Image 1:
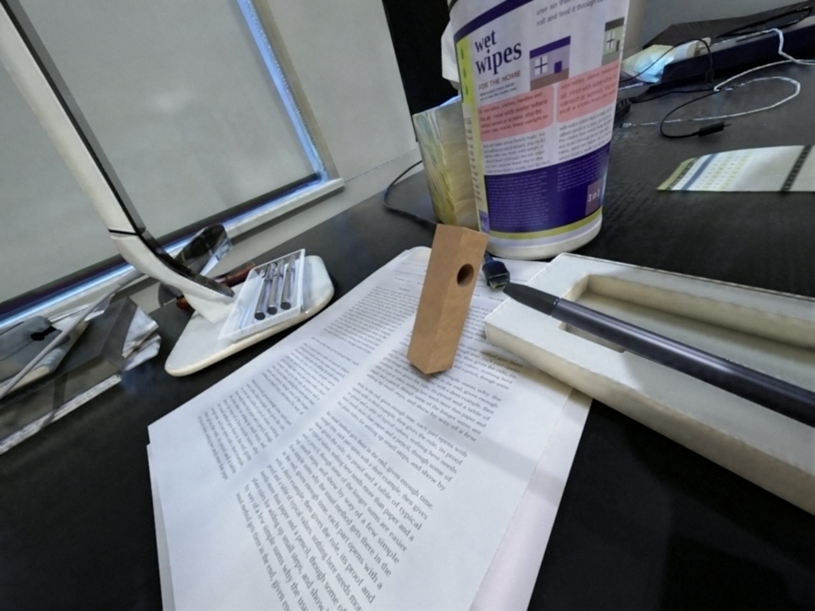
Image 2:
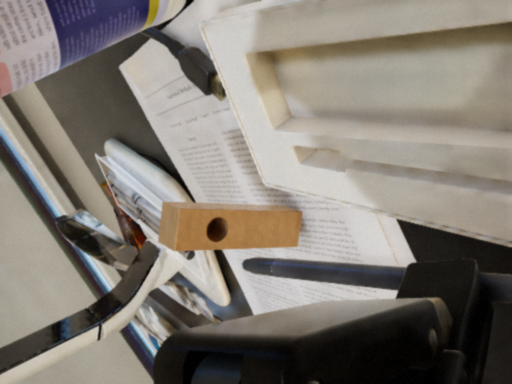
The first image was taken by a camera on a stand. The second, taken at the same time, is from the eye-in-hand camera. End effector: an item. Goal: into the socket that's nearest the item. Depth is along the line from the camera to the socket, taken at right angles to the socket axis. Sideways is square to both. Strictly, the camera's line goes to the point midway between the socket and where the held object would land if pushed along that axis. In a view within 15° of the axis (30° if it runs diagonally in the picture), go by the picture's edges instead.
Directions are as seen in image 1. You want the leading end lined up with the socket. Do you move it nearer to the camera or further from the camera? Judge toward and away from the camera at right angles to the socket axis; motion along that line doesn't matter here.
Further
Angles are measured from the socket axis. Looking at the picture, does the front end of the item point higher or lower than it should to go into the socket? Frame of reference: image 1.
higher
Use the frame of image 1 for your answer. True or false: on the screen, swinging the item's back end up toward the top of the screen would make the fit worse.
False
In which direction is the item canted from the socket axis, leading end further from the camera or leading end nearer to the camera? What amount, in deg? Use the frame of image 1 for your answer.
Nearer, 13°
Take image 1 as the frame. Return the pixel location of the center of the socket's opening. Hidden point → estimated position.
(465, 275)
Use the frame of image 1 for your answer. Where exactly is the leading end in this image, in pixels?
(503, 286)
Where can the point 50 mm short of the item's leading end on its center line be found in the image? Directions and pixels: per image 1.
(646, 343)
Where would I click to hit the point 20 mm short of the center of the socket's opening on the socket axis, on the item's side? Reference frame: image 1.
(496, 285)
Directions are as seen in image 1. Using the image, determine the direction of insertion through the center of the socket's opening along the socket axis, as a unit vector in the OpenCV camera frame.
[-0.59, -0.32, 0.74]
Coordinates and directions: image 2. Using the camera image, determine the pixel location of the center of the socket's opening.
(217, 229)
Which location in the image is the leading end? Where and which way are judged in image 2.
(244, 264)
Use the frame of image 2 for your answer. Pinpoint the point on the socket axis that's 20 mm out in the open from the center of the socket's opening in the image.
(239, 239)
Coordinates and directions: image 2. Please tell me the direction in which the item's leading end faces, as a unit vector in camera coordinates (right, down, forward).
[-0.68, 0.05, 0.73]
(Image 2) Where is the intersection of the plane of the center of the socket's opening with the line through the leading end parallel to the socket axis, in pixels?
(212, 248)
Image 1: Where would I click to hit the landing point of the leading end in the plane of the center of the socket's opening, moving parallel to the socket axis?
(454, 270)
